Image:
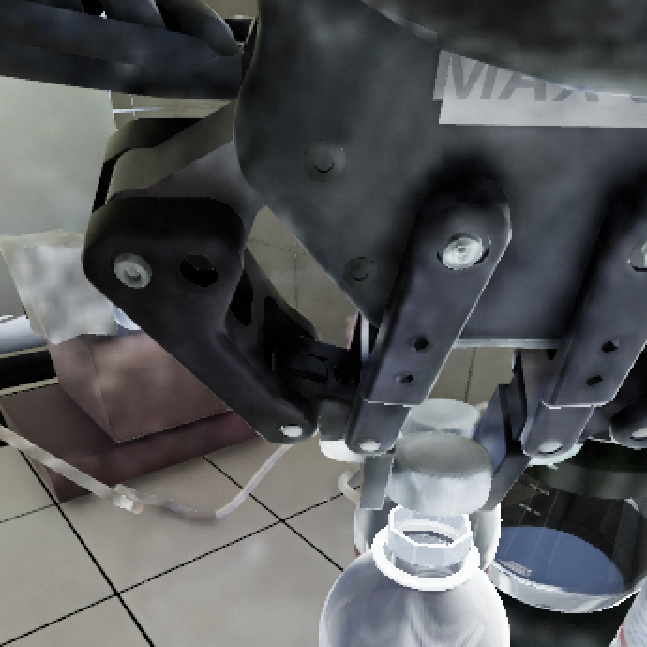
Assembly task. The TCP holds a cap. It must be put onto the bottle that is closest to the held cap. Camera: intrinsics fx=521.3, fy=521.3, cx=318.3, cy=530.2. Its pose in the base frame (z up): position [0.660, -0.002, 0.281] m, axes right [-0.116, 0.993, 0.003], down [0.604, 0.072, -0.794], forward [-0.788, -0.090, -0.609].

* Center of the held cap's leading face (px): [434, 487]
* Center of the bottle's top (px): [429, 521]
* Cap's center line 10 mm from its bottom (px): [439, 457]
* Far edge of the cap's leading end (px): [438, 463]
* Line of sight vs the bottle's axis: 54°
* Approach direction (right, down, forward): [0.00, 0.79, 0.61]
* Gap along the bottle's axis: 7 mm
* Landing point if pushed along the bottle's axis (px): [431, 508]
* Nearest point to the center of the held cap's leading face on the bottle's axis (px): [433, 501]
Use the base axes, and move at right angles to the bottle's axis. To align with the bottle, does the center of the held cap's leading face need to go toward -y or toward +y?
-y
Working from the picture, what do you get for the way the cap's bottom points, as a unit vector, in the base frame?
[0.02, 0.00, -1.00]
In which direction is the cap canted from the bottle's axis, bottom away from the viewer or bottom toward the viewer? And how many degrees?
1° toward
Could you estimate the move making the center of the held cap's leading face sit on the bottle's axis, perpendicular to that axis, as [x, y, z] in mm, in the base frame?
[7.0, -0.8, 0.0]
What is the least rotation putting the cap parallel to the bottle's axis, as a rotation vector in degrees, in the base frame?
[0, 1, 0]
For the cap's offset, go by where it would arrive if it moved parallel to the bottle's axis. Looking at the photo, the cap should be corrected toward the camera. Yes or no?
Yes
